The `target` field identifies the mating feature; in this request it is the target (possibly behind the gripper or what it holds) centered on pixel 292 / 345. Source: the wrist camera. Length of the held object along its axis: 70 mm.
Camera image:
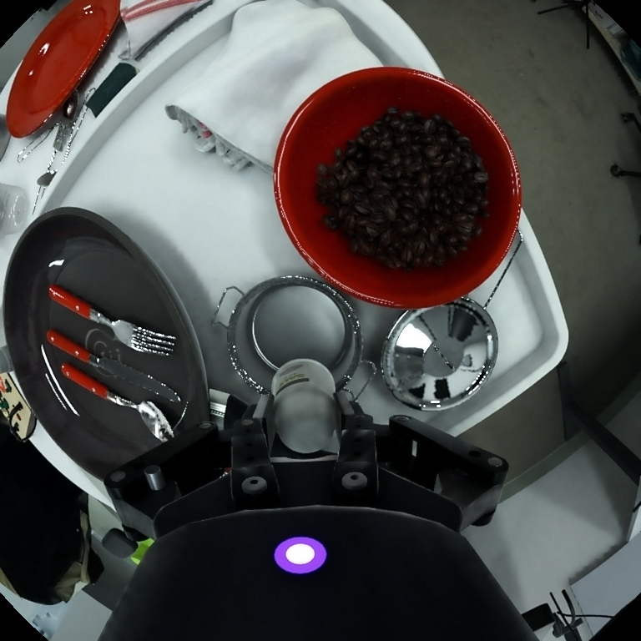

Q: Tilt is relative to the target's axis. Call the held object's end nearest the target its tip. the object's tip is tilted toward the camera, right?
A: no
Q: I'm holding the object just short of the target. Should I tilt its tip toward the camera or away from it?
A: Toward the camera.
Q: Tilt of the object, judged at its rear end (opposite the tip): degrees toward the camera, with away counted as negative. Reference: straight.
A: 11.9°
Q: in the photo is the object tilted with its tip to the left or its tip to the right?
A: left
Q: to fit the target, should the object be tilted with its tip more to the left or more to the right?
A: right
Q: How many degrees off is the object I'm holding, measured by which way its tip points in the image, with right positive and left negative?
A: -4.5°
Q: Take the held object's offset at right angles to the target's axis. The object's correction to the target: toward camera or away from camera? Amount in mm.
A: Toward camera, 27.1 mm.
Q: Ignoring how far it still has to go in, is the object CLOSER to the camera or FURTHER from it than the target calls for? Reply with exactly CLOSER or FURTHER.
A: FURTHER
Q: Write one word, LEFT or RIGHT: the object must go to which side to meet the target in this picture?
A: LEFT
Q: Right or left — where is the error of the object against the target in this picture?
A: Right
